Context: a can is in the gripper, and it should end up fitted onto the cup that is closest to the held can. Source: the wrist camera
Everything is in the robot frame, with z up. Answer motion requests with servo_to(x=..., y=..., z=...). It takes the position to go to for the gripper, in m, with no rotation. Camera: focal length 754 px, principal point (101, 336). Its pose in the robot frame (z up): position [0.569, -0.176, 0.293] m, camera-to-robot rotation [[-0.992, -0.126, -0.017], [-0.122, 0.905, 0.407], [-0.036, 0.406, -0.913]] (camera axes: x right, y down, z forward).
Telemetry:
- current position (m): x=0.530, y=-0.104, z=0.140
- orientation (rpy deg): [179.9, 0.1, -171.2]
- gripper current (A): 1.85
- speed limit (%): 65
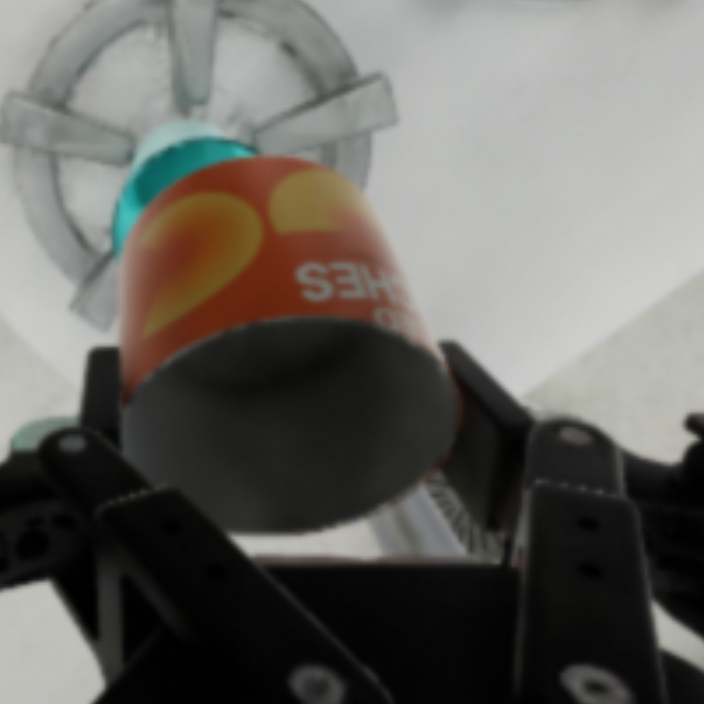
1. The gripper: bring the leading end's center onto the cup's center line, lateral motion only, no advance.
servo_to(x=0.541, y=-0.109, z=0.140)

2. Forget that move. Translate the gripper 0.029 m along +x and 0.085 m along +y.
servo_to(x=0.559, y=-0.019, z=0.140)
